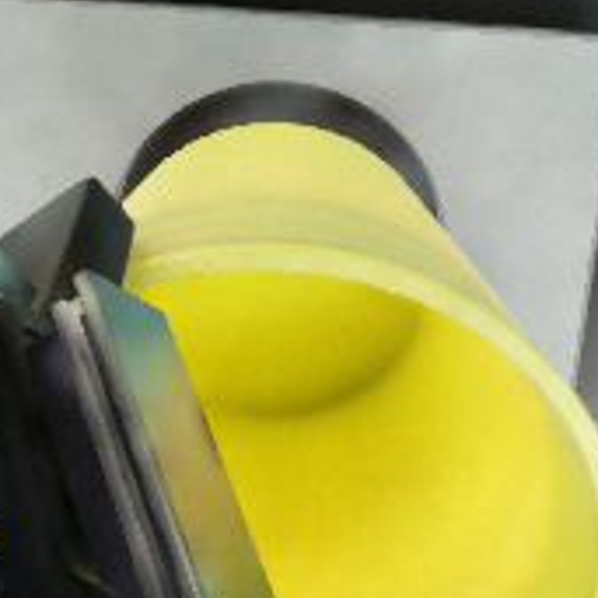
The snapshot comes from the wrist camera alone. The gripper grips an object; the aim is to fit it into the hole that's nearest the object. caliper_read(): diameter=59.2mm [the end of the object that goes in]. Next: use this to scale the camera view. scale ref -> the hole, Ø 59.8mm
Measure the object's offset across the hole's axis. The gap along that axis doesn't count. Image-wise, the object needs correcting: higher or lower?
Higher

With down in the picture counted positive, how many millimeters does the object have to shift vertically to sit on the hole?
-3 mm

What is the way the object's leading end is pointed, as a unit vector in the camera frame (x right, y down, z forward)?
[0.06, -0.43, 0.90]

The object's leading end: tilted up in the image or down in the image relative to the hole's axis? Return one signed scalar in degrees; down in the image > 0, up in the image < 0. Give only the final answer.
-9.7

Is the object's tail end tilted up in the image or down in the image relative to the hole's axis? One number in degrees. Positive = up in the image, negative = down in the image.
-9.7

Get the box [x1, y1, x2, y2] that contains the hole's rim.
[105, 81, 446, 409]

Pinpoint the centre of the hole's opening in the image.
(274, 251)

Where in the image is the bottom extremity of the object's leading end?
(270, 417)

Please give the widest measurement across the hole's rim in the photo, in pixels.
341 px

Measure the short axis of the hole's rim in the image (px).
326 px

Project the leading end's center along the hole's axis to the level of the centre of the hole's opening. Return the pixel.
(273, 268)

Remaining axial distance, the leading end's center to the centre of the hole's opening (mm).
Hard to tell from nearly end-on: roughly 1 to 24 mm. A side view would settle it.

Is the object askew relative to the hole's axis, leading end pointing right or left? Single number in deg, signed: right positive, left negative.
-0.8

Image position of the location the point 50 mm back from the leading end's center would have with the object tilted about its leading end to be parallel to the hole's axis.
(265, 359)

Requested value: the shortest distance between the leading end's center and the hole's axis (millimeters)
3 mm
